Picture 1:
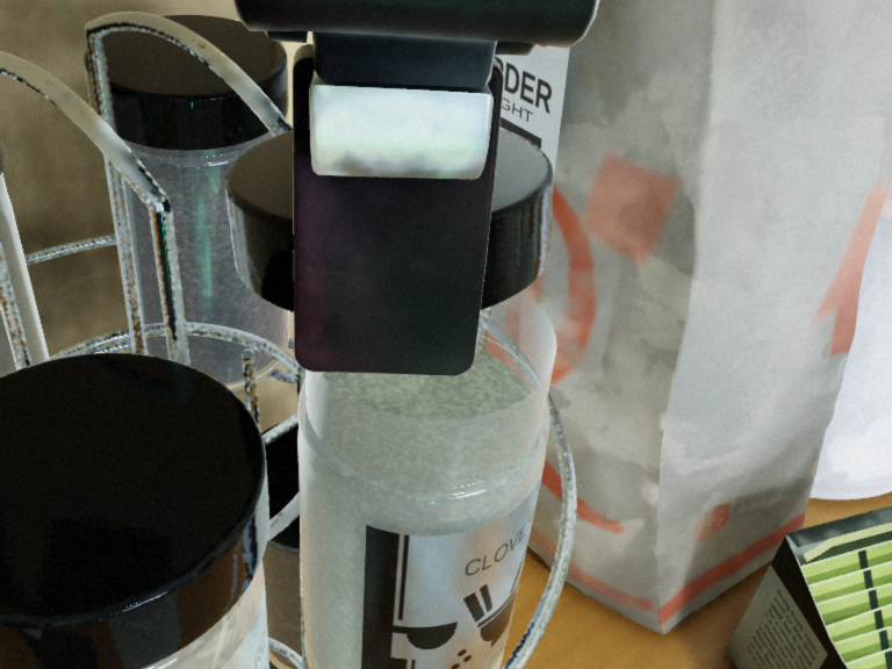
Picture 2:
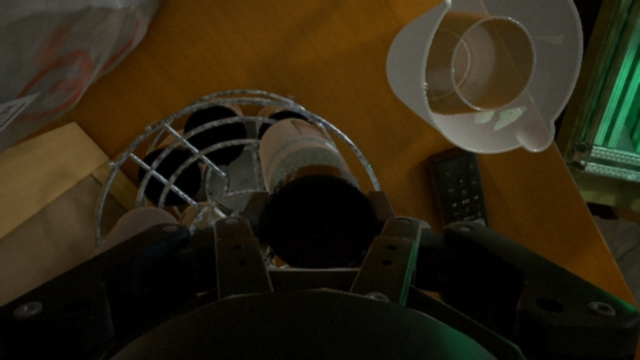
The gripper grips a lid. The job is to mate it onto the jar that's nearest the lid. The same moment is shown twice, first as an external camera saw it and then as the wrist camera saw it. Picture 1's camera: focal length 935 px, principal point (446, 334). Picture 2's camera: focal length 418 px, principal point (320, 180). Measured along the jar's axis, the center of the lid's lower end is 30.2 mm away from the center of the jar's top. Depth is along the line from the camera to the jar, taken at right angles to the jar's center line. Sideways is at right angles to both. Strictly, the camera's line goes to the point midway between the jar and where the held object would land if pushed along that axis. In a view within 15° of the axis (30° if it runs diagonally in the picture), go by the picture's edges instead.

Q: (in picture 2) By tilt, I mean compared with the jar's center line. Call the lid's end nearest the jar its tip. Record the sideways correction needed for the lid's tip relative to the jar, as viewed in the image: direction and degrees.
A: Left, 10°

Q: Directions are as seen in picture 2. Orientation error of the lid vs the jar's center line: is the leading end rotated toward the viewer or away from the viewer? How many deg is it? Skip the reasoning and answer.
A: toward, 1°

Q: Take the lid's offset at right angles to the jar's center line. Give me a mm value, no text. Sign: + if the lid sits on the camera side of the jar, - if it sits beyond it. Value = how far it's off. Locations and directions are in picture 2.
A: -6.3

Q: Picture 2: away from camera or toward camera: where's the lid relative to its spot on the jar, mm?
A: away from camera, 6.3 mm

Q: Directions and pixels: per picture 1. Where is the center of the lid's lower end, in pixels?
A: (393, 247)

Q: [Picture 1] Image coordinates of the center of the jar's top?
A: (426, 398)

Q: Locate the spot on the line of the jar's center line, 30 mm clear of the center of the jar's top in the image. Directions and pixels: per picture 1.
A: (440, 249)

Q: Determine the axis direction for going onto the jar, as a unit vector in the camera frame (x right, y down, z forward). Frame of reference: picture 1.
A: [-0.08, 0.77, 0.64]

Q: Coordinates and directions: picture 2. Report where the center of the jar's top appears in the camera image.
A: (307, 179)

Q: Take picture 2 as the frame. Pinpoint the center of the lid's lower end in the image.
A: (318, 213)

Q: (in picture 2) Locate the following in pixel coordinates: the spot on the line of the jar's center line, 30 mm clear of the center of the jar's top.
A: (317, 198)

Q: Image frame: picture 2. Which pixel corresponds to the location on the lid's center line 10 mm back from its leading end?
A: (319, 224)

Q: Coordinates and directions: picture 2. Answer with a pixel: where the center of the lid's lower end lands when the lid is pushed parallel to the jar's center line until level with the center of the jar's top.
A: (308, 193)

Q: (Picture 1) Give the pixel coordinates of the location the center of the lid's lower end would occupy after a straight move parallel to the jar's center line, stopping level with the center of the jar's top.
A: (384, 398)
